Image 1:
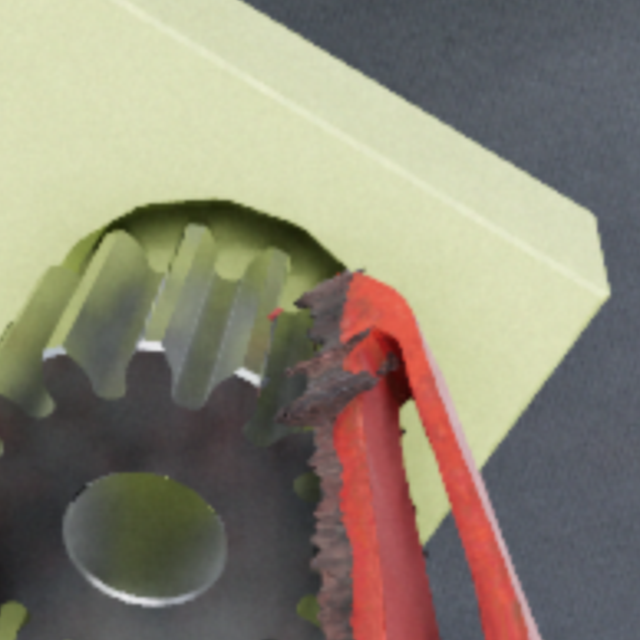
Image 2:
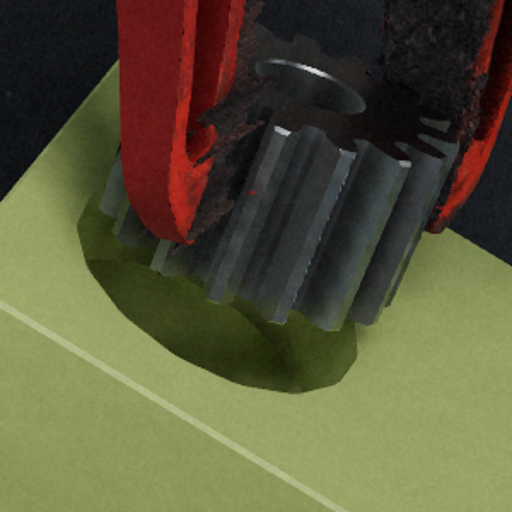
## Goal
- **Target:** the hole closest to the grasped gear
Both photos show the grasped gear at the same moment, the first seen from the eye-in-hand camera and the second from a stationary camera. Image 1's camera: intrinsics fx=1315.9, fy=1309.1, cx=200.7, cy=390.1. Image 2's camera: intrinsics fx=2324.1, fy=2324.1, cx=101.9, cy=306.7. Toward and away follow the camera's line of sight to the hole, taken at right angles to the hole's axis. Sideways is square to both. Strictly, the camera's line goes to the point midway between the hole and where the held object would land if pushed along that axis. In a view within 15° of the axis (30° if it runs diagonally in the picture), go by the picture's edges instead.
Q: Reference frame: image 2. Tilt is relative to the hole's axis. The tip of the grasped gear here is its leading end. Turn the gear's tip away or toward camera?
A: away
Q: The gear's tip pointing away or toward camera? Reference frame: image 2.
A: toward
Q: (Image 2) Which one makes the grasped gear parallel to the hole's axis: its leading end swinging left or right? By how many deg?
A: 8.9° left
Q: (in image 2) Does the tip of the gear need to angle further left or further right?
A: Further left
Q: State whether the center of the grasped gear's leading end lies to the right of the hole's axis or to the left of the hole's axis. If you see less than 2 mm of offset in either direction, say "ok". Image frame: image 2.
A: ok
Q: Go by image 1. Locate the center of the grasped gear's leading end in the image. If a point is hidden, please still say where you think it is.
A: (189, 400)
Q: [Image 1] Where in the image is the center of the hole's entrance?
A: (205, 385)
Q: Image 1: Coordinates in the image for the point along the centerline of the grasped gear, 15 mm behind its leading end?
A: (164, 478)
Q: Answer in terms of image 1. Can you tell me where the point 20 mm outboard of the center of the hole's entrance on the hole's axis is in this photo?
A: (160, 451)
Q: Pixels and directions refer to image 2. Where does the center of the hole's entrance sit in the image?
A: (219, 282)
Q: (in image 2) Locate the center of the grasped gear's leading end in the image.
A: (244, 250)
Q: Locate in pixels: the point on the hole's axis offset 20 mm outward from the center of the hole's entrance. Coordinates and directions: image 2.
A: (287, 172)
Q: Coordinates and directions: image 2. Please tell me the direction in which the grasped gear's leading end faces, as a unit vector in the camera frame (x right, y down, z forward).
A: [-0.32, 0.85, 0.41]
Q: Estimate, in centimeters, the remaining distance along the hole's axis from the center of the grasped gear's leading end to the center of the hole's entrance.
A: 0.66 cm
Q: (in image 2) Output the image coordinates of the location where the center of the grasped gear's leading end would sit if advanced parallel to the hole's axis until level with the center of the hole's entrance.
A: (222, 285)
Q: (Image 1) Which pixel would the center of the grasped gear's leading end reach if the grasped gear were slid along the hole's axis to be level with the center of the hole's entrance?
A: (203, 380)
